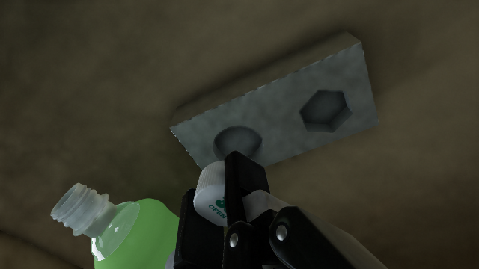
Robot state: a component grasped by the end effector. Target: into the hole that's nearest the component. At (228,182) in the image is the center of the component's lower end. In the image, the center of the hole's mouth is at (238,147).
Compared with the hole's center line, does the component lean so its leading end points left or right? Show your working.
Leading end at (228,182)
10 mm back along its center line: (226,197)
If it were straight, that would be at (228,197)
The difference has a component of 1.8 px left
At about 2.1 px/mm, that's 1.8 / 2.1 = 0.9 mm
Its back end leans asin(0.9 / 10) = 5° that way, so its leading end points right
So: Right

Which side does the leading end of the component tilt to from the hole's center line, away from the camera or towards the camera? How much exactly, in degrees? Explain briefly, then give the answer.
Leading end at (228,182)
10 mm back along its center line: (226,197)
If it were straight, that would be at (228,197)
The difference has a component of 0.0 px away from the camera
At about 1.45 px/mm, that's 0.0 / 1.45 = 0.0 mm
Its back end leans asin(0.0 / 10) = 0° that way
So: 0°

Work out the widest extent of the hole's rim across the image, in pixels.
51 px

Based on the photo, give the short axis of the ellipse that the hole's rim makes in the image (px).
41 px

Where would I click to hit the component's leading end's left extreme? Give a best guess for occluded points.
(199,181)

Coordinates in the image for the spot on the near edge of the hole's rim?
(238,125)

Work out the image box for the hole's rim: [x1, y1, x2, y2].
[212, 125, 263, 166]

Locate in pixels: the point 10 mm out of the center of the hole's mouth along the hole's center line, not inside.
(238,157)

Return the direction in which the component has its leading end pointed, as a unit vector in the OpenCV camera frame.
[0.07, -0.56, 0.82]

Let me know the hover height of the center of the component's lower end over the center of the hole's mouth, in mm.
32.3 mm

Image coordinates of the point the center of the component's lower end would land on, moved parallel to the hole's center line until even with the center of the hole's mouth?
(229,145)
